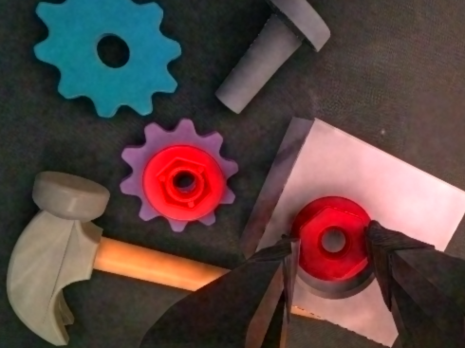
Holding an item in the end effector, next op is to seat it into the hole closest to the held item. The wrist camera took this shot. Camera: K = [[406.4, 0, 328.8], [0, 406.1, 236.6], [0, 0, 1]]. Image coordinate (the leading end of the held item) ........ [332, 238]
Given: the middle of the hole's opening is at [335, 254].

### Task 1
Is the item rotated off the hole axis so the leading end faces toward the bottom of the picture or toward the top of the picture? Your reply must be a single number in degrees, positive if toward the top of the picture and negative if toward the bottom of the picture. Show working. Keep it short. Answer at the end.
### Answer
Leading end at [332, 238]
10 mm back along its center line: [333, 241]
If it were straight, that would be at [333, 244]
The difference has a component of 2.7 px toward the top of the picture
At about 2.56 px/mm, that's 2.7 / 2.56 = 1.1 mm
Its tail end leans asin(1.1 / 10) = 6° that way, so its leading end points toward the bottom of the picture
Answer: -6

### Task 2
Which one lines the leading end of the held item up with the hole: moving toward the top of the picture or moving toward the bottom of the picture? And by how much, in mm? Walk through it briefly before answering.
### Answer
Leading end at [332, 238], hole at [335, 254]
Gap along the axis ≈ 1.7 mm
Pushed straight in, it lands at [332, 237]
Its miss has a component of 16.7 px toward the top of the picture
Scale that way ≈ 2.37 px/mm
Offset = 16.7 / 2.37 = 7.0 mm
Answer: 7.0 mm down
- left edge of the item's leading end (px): [289, 239]
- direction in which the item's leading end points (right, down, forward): [-0.03, -0.11, 0.99]
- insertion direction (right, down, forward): [-0.03, -0.21, 0.98]
